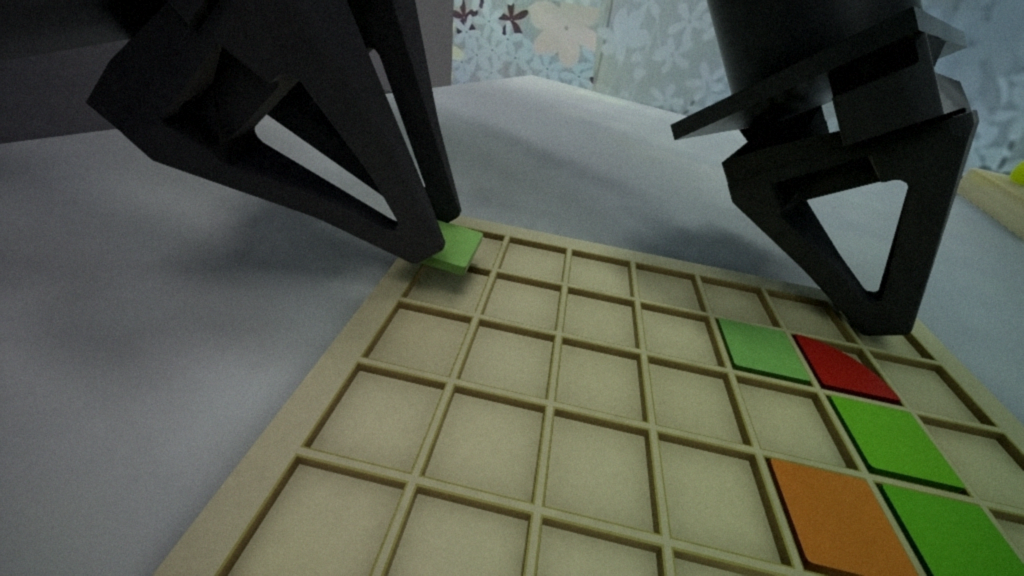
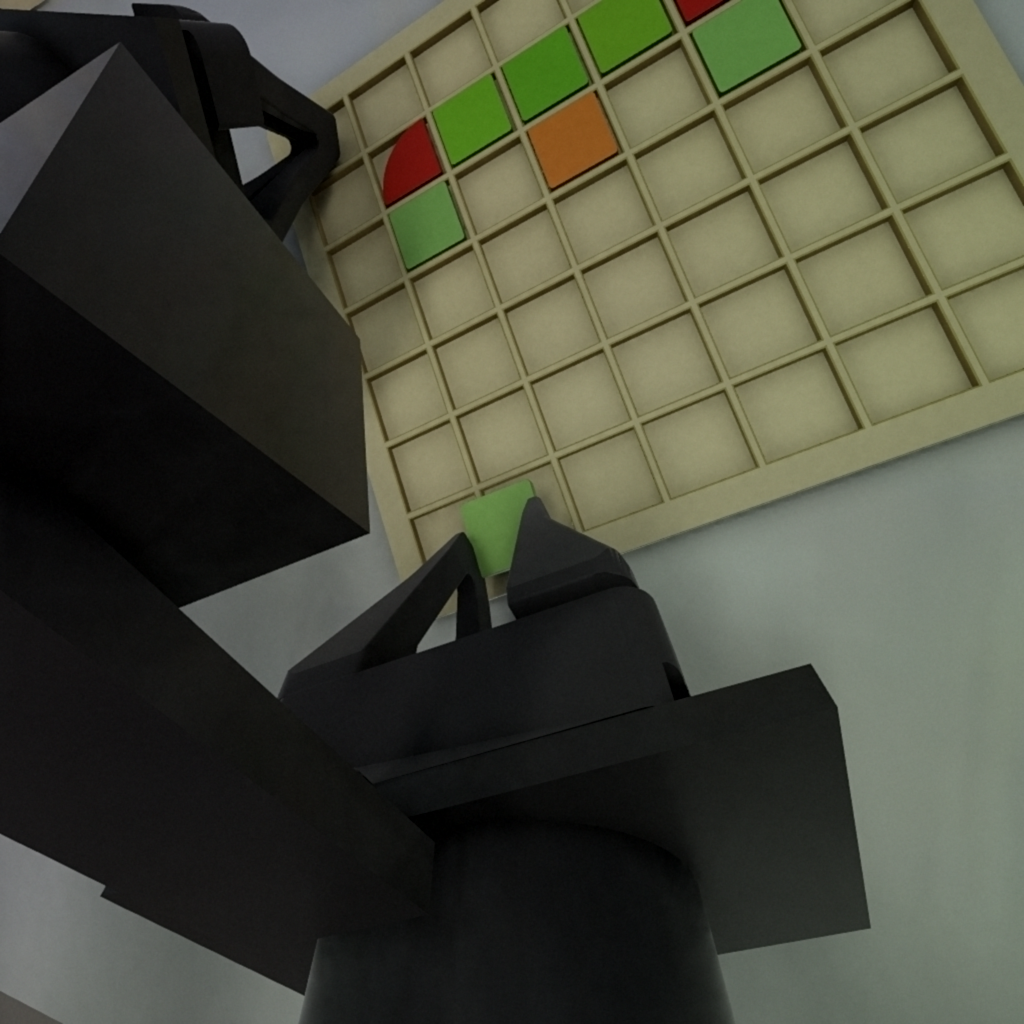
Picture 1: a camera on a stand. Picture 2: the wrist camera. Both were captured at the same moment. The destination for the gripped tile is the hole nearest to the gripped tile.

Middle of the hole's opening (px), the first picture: (449, 282)
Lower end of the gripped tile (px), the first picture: (441, 247)
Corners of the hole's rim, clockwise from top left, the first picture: (428, 257), (491, 270), (474, 312), (402, 296)
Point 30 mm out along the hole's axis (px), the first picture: (453, 209)
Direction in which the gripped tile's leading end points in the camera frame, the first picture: [-0.23, 0.76, 0.60]
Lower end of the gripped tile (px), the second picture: (507, 529)
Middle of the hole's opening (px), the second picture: (526, 511)
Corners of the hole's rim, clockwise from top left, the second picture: (480, 490), (549, 461), (576, 533), (503, 560)
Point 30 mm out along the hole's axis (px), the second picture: (497, 505)
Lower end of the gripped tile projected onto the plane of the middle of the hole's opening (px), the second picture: (518, 530)
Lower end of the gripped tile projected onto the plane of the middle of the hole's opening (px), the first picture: (440, 272)
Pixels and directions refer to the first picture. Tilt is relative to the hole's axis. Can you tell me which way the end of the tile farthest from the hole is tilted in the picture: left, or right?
Right
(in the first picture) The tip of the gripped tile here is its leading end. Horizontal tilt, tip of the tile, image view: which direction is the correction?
Right
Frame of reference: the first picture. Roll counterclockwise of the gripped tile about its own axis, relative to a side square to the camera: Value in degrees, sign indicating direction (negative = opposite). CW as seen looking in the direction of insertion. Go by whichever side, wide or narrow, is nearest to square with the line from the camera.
-14
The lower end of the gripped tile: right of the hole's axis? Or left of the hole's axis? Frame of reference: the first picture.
Left
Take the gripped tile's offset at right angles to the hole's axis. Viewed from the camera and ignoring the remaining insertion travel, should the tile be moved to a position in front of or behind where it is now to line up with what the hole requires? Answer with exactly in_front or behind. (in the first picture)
in_front
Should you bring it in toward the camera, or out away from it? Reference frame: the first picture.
In toward the camera
